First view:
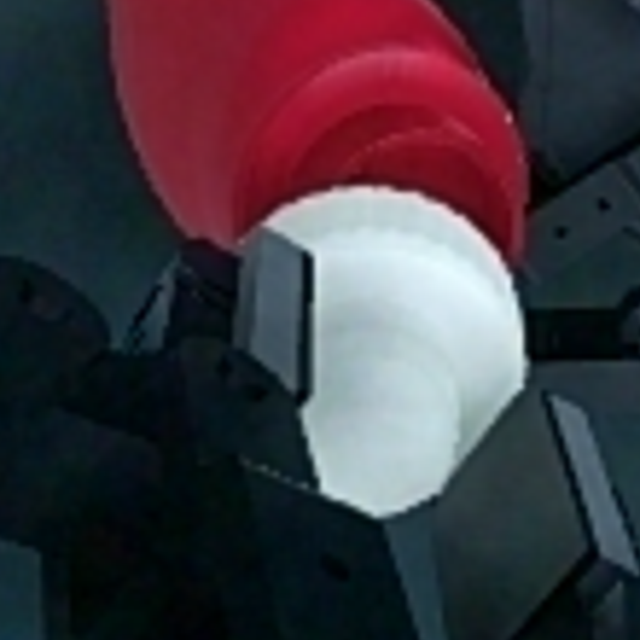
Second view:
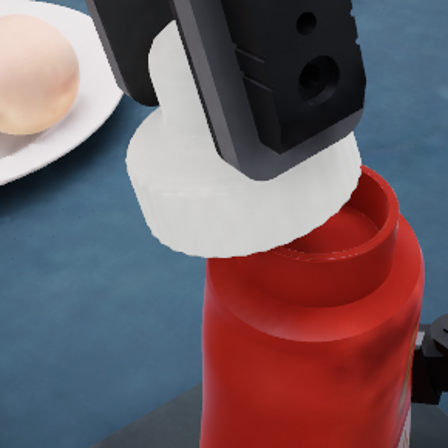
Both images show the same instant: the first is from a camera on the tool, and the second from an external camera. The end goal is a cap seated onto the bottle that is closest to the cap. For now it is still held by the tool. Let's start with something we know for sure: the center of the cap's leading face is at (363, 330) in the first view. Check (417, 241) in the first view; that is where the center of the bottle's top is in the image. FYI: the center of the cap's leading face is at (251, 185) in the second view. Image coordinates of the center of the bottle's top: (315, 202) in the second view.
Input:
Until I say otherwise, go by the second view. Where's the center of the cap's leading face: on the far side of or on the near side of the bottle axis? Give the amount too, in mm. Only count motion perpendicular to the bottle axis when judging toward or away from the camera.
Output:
Near side, 4.2 mm
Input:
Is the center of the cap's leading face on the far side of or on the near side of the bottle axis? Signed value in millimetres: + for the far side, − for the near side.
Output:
-4.2
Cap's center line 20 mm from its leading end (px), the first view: (367, 408)
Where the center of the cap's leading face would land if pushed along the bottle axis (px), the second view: (251, 217)
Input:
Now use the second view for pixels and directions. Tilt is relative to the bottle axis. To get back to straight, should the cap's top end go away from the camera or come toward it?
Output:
Toward
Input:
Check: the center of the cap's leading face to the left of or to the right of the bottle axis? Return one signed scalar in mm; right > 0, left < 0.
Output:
-11.5
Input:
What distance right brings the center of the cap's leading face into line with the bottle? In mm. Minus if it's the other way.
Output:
11.5
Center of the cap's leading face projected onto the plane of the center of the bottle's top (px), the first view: (347, 306)
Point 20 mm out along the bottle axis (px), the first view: (469, 302)
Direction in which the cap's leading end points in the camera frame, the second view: [0.30, 0.81, 0.51]
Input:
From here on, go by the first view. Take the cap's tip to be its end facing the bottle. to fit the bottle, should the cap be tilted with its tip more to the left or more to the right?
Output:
left
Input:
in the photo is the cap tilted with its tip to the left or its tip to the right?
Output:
right
